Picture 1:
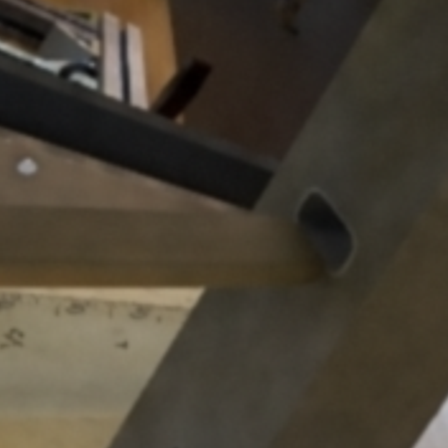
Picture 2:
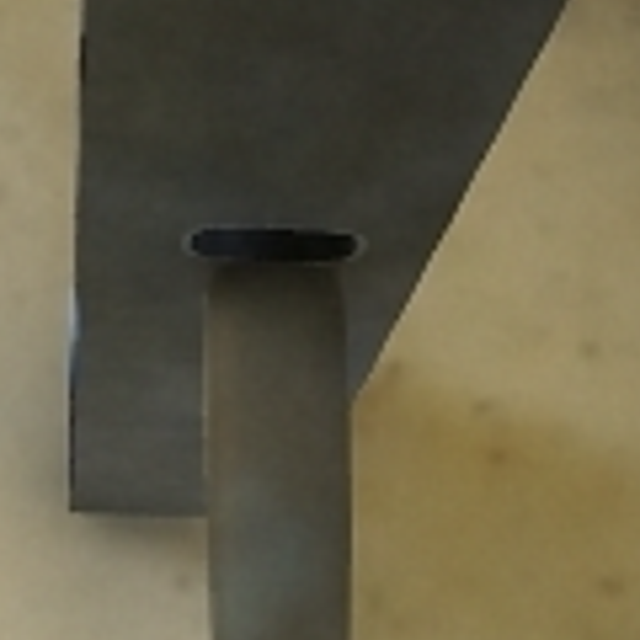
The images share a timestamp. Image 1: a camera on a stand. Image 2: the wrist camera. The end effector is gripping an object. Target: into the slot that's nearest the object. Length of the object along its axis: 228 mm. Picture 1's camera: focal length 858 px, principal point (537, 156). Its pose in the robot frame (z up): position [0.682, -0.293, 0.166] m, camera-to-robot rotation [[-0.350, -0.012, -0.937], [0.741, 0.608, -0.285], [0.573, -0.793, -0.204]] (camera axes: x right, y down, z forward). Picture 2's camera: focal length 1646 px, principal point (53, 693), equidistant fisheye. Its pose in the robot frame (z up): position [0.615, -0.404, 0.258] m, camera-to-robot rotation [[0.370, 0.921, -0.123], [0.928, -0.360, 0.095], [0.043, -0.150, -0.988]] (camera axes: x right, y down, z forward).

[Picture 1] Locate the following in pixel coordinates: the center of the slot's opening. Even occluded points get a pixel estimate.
(324, 230)

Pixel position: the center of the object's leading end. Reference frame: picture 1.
(311, 251)

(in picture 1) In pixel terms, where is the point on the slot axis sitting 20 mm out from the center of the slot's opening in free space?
(214, 205)

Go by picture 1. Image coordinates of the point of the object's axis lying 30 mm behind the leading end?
(122, 246)

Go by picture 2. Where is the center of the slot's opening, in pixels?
(274, 244)

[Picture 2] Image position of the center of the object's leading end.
(273, 262)

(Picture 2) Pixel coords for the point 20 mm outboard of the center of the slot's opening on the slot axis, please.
(279, 433)

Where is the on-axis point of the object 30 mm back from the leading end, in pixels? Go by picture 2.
(278, 553)

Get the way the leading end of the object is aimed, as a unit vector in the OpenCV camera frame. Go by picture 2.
[0.00, -1.00, -0.01]

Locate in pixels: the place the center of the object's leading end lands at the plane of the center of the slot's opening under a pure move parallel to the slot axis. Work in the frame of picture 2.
(273, 260)

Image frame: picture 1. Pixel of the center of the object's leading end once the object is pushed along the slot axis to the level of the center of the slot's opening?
(312, 251)

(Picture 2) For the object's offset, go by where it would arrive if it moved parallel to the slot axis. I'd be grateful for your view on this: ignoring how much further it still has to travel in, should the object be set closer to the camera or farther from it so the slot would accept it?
closer

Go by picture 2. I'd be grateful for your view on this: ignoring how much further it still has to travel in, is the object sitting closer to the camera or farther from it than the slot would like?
farther

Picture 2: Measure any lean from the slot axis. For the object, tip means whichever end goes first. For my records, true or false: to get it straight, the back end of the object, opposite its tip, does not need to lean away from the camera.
True

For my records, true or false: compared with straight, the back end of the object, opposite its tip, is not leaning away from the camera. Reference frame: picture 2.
False

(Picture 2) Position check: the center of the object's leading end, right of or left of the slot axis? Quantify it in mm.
left, 0.1 mm

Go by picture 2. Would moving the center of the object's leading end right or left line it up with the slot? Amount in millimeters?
right, 0.1 mm

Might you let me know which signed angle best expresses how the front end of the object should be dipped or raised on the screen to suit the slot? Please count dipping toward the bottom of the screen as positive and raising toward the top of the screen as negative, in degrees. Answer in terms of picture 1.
+9°

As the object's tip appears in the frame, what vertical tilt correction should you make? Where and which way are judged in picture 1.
Tip tilted down
